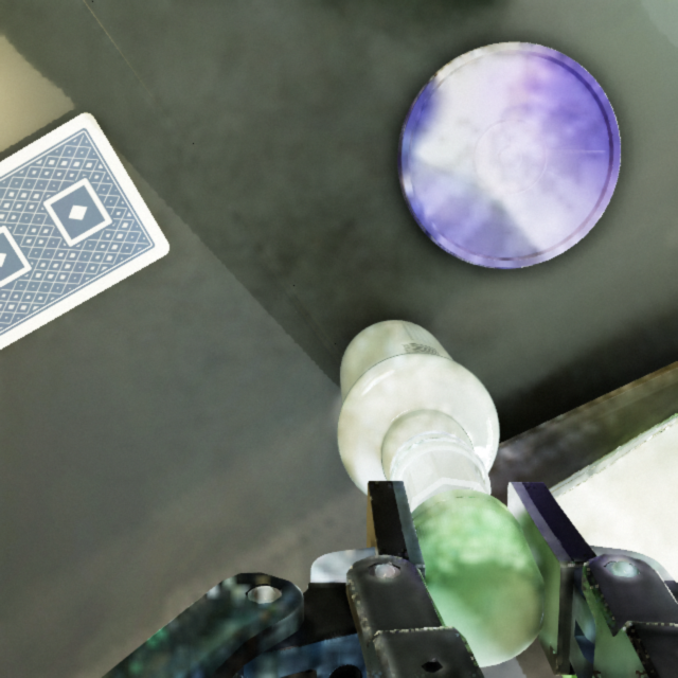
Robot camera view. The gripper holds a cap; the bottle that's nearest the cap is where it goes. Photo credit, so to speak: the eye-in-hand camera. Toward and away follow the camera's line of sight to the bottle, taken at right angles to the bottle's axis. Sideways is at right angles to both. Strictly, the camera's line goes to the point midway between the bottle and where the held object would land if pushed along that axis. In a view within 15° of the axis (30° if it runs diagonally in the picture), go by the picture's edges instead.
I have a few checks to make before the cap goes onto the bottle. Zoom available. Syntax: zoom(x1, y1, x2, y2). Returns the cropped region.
zoom(370, 438, 610, 678)
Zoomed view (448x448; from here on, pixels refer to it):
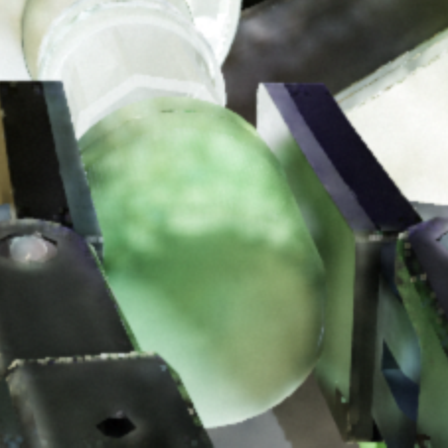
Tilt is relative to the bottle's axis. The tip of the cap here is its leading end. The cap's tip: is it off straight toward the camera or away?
Toward, by 7°.
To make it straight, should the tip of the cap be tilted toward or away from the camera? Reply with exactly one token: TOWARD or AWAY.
AWAY
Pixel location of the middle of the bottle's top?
(154, 156)
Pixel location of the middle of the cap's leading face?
(166, 196)
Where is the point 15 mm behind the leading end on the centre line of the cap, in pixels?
(191, 277)
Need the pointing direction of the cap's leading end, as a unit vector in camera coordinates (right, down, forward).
[-0.02, -0.30, 0.95]
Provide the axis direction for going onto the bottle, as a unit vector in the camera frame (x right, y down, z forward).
[-0.01, -0.17, 0.99]
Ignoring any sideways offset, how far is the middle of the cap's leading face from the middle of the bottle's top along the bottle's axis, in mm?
10.9 mm
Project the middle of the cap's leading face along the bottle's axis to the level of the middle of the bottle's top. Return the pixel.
(151, 157)
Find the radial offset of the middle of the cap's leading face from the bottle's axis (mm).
0.4
